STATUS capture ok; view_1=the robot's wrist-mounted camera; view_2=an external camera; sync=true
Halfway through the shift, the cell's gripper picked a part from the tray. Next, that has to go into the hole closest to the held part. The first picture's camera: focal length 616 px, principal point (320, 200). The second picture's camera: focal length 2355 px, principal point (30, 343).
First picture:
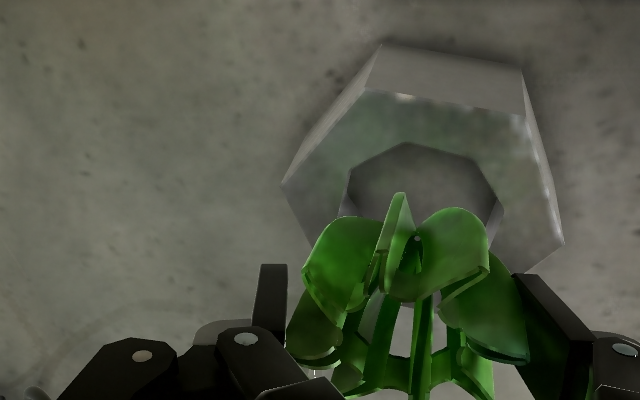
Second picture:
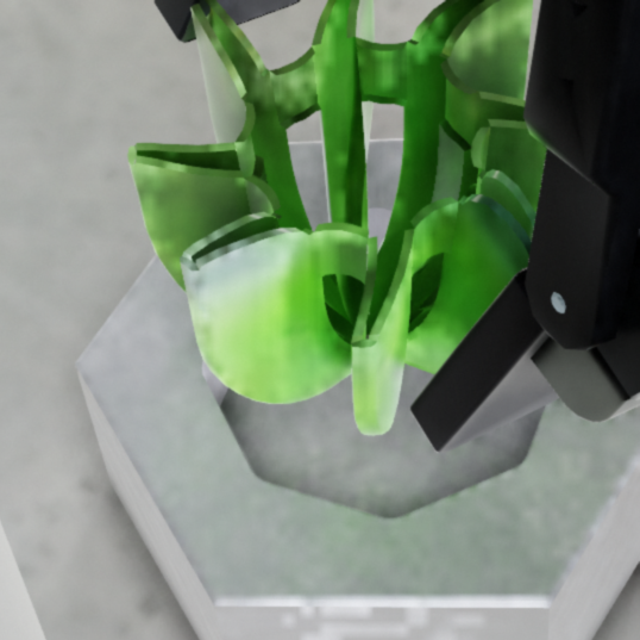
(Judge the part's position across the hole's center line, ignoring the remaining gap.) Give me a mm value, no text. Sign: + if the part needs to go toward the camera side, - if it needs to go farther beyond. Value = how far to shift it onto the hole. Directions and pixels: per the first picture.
2.5

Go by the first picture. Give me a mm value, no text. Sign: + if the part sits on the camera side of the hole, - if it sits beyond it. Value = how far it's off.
-2.5

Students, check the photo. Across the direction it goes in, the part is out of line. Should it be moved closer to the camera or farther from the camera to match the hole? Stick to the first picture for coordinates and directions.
Closer

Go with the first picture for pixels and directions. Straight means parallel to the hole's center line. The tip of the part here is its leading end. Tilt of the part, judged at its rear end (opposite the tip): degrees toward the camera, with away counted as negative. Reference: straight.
2°

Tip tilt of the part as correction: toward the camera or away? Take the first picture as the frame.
As correction, the tip should be tilted 2° toward the camera.

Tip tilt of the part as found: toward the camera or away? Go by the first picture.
As found, the tip is tilted 2° away from the camera.

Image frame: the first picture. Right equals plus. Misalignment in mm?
1.0 mm

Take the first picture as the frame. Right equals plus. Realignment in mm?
-1.0 mm
